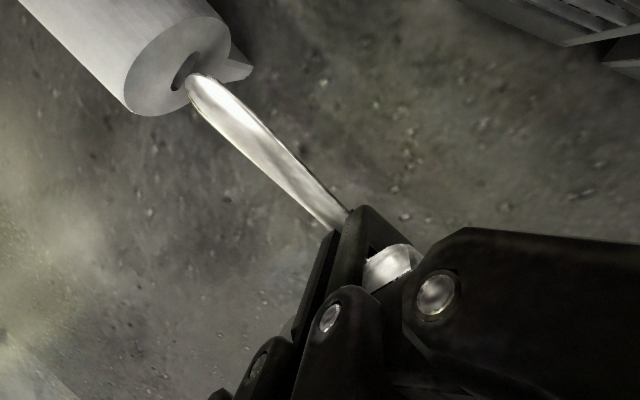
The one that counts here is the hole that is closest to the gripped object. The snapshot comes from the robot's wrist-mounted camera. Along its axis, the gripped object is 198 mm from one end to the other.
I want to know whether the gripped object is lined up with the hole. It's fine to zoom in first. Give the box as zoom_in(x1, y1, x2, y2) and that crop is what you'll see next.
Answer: zoom_in(100, 0, 310, 210)
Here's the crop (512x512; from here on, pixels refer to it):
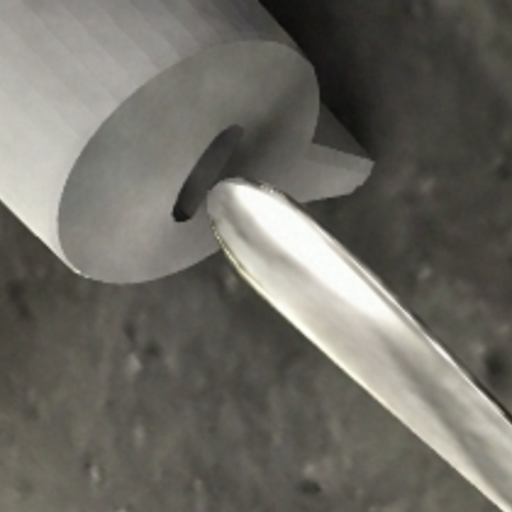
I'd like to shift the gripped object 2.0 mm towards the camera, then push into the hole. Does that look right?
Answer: Not yet. Swing the gripped object's back end 4 degrees left, pivoting on its leading end. Then make that move, and slide it straight in.
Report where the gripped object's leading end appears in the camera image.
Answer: (214, 192)
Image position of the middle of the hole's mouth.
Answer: (203, 175)
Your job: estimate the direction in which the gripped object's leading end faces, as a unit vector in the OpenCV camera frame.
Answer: [-0.73, -0.67, -0.11]
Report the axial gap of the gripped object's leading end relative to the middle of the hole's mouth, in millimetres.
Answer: 1.1 mm
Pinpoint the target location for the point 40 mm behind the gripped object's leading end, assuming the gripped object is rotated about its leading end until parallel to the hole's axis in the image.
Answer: (453, 444)
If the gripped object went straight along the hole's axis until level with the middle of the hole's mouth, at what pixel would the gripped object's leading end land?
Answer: (207, 184)
